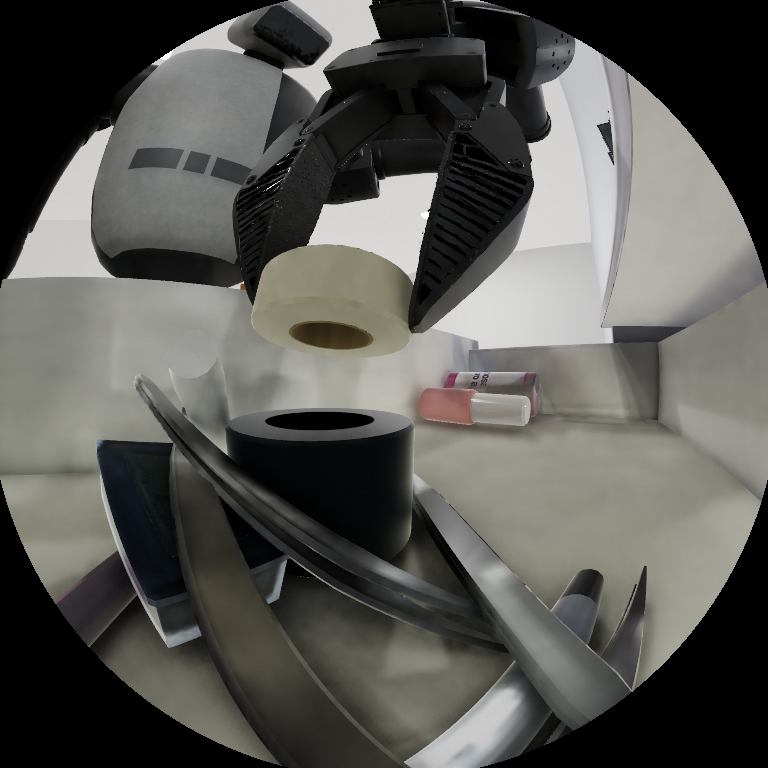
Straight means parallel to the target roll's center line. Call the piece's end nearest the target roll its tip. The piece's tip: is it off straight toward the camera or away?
Toward, by 11°.
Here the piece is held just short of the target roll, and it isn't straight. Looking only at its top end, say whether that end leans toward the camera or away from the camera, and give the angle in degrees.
Away from the camera, 11°
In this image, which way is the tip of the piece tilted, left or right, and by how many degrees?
Left, 6 degrees
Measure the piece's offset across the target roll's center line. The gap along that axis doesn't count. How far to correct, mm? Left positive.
3.3 mm
